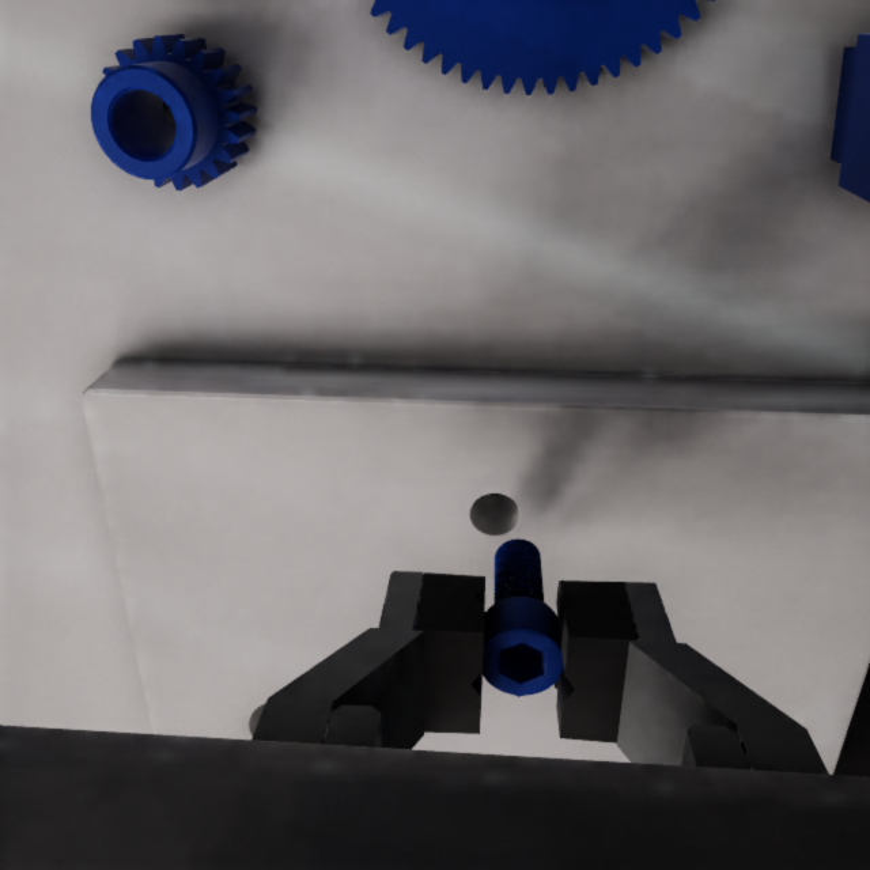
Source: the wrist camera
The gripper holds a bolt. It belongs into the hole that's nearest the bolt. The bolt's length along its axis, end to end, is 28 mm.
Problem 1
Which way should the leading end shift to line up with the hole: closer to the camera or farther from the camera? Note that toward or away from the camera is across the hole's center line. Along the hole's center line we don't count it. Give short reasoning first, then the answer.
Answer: Leading end at [517, 556], hole at [494, 514]
Gap along the axis ≈ 8.4 mm
Pushed straight in, it lands at [516, 530]
Its miss has a component of 15.3 px farther from the camera
Scale that way ≈ 4.52 px/mm
Offset = 15.3 / 4.52 = 3.4 mm
So: Closer
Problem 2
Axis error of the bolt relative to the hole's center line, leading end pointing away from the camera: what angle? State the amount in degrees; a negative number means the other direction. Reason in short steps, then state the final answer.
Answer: Leading end at [517, 556]
20 mm back along its center line: [520, 627]
If it were straight, that would be at [519, 632]
The difference has a component of 4.6 px closer to the camera
At about 5.01 px/mm, that's 4.6 / 5.01 = 0.9 mm
Its back end leans asin(0.9 / 20) = 3° that way, so its leading end points farther from the camera
So: +3
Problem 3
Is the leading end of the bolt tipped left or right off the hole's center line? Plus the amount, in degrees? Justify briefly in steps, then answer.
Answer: Leading end at [517, 556]
20 mm back along its center line: [520, 627]
If it were straight, that would be at [519, 632]
The difference has a component of 0.3 px right
At about 6.47 px/mm, that's 0.3 / 6.47 = 0.0 mm
Its back end leans asin(0.0 / 20) = 0° that way
So: 0°
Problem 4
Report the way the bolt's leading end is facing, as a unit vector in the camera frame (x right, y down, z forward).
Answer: [0.07, -0.42, 0.91]
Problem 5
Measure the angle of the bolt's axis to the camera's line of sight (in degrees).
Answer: 33°
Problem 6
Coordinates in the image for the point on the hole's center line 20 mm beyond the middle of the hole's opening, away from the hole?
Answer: [494, 581]
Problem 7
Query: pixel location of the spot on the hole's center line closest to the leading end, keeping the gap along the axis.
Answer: [494, 540]
